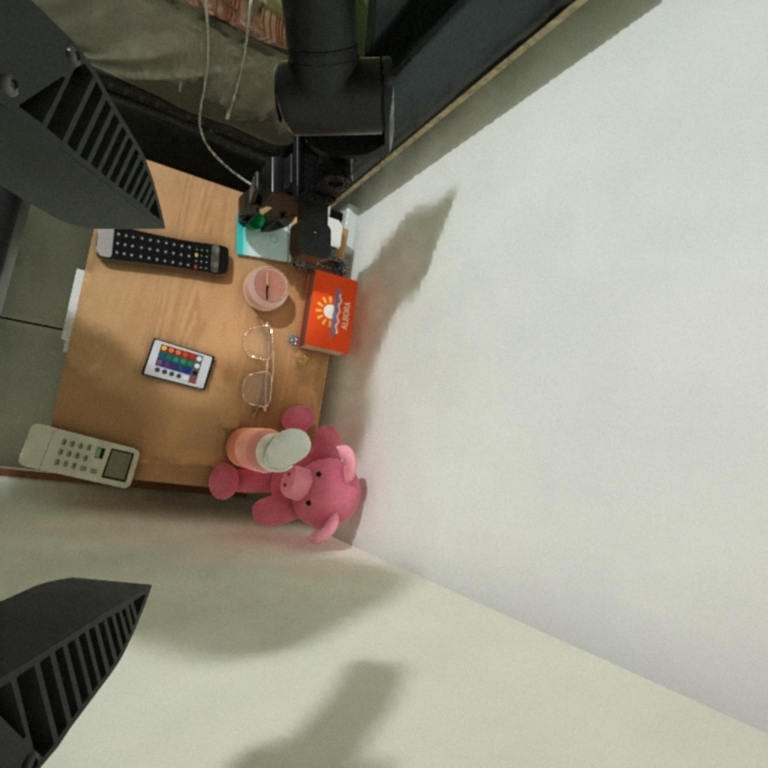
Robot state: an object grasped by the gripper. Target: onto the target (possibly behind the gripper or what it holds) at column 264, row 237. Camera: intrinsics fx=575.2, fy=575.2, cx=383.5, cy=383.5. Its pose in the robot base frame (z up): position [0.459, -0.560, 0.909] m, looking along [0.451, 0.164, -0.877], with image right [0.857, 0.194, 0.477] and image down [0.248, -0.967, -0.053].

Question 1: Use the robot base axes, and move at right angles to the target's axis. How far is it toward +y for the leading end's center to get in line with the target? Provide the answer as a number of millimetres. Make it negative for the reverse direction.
-13
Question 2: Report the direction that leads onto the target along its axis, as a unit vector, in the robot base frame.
[0.00, 0.00, -1.00]
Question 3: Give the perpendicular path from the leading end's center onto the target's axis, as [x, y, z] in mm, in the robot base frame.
[26.8, -13.5, 0.0]
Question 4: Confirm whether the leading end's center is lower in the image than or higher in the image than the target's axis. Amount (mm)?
Higher, 19 mm
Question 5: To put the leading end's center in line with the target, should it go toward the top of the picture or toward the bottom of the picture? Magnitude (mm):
Down, 19 mm
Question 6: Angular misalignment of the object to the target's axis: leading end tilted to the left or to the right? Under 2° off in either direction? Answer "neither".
Left
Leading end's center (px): (251, 222)
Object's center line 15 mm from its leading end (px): (255, 219)
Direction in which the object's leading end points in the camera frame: [-0.61, 0.05, 0.79]
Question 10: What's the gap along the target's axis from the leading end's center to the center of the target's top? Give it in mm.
Unclear from this far: about 0 to 75 mm. A closer look would settle it.
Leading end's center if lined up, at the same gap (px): (265, 236)
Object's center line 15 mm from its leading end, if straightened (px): (254, 219)
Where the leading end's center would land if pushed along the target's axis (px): (250, 223)
